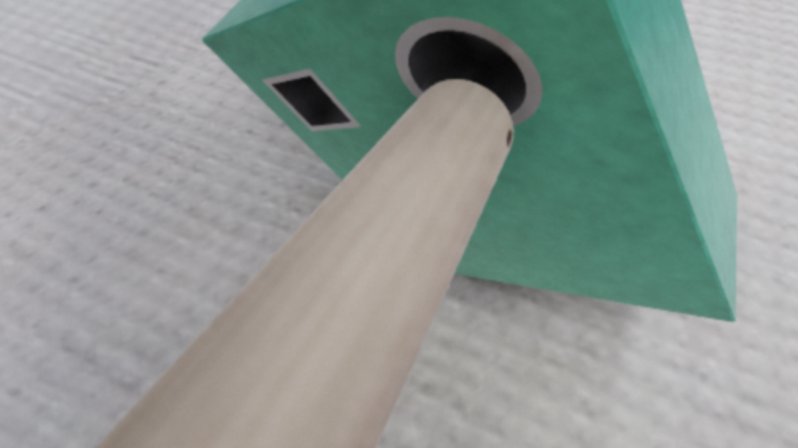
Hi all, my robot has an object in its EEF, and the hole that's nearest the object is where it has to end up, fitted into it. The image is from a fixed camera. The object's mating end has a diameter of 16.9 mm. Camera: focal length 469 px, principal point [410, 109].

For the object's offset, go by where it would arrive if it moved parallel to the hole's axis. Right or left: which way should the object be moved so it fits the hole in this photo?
left
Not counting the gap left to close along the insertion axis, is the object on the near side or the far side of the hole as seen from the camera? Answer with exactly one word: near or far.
far
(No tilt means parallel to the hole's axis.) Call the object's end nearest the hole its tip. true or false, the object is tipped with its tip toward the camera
false
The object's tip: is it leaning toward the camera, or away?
away
